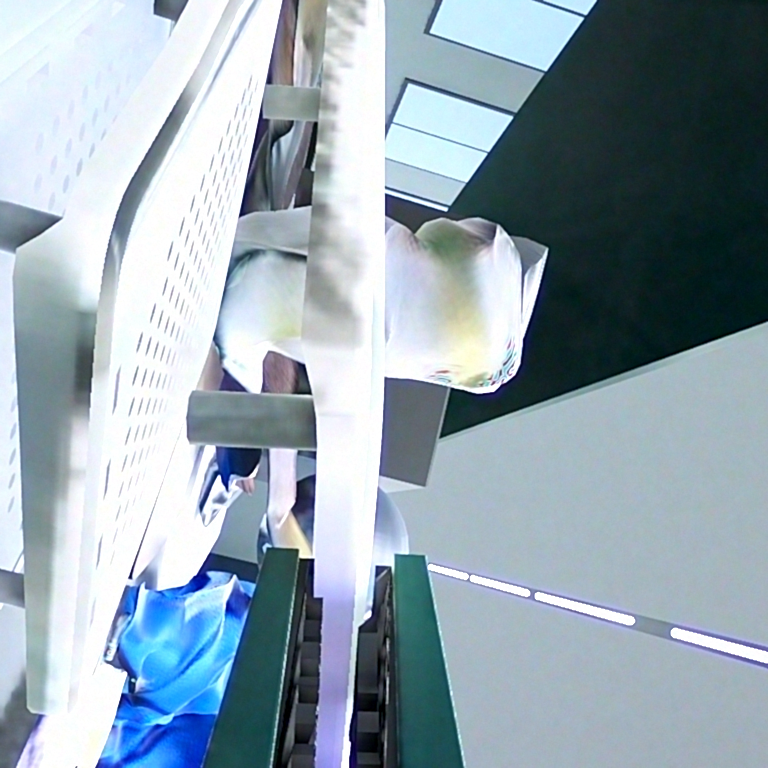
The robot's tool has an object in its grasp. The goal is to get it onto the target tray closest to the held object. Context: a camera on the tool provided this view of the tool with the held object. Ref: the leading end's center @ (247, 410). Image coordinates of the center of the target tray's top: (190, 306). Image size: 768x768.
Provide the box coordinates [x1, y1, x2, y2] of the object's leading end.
[183, 77, 274, 757]
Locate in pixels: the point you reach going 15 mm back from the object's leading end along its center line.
(328, 414)
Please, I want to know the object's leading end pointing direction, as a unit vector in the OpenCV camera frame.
[-1.00, -0.05, -0.05]
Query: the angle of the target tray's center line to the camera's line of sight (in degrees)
84
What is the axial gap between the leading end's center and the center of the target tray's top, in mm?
15.7
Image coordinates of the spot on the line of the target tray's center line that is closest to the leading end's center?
(269, 328)
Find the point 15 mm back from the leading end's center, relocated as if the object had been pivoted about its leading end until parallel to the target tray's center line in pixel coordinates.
(326, 431)
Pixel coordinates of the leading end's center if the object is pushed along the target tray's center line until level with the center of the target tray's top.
(162, 388)
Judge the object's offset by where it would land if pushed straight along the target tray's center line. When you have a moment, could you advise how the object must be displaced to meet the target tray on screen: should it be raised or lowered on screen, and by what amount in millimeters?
Raised, 16.1 mm
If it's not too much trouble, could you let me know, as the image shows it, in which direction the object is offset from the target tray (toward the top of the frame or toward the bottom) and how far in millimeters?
Toward the bottom of the frame, 16.1 mm
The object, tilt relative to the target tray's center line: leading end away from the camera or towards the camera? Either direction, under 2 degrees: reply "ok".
Away
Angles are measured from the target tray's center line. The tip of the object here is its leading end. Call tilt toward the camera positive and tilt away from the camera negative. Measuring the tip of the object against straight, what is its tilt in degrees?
-5°
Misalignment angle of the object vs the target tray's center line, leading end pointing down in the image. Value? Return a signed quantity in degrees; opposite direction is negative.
12
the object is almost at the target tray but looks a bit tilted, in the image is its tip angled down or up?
its tip is angled down.
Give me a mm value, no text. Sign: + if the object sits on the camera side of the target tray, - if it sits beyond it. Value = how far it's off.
9.1
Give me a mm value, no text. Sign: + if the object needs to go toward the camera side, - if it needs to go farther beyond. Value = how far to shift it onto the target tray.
-9.1
